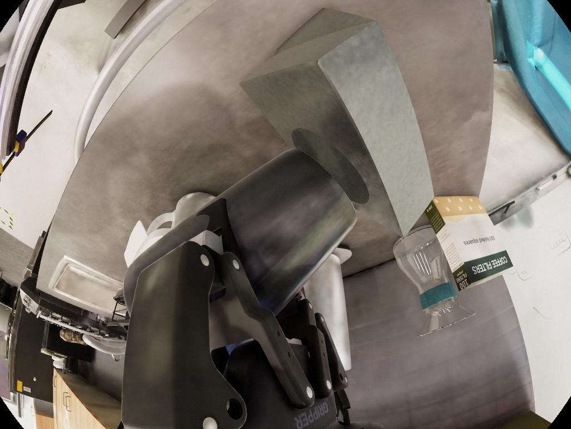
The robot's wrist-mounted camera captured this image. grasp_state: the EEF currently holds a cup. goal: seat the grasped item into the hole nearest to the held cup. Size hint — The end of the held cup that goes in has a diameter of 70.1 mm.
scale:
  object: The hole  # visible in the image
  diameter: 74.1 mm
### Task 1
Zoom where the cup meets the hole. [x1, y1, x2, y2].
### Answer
[180, 70, 510, 400]
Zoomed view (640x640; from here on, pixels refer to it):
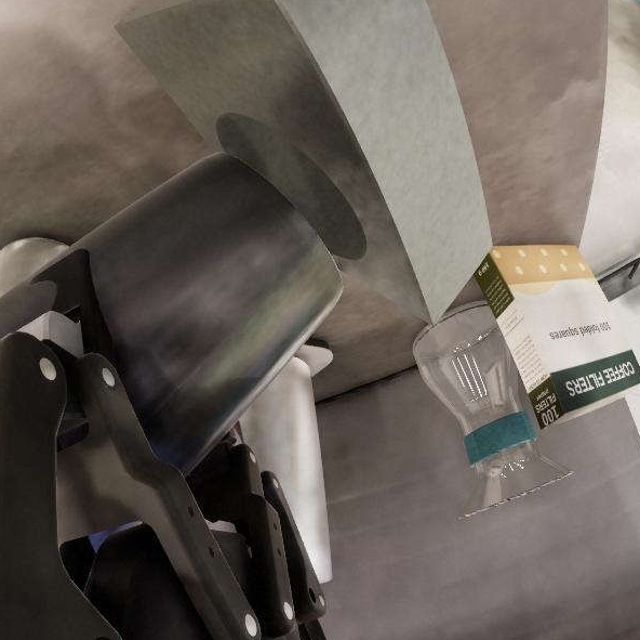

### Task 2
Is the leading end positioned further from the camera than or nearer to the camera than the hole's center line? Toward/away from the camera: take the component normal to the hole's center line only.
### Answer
Nearer

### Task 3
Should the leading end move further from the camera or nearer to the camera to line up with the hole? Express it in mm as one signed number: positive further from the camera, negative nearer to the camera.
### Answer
22.2

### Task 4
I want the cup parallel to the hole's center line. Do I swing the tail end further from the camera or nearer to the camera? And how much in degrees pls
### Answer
1° nearer

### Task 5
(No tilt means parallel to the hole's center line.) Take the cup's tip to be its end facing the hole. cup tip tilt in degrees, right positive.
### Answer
4

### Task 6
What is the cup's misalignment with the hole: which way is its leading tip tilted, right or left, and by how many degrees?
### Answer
Right, 4 degrees
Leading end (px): [277, 224]
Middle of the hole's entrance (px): [288, 189]
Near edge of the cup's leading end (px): [296, 207]
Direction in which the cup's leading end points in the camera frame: [0.74, -0.67, 0.02]
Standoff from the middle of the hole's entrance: 18.0 mm
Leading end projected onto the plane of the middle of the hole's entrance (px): [313, 185]
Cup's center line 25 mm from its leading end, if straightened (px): [222, 282]
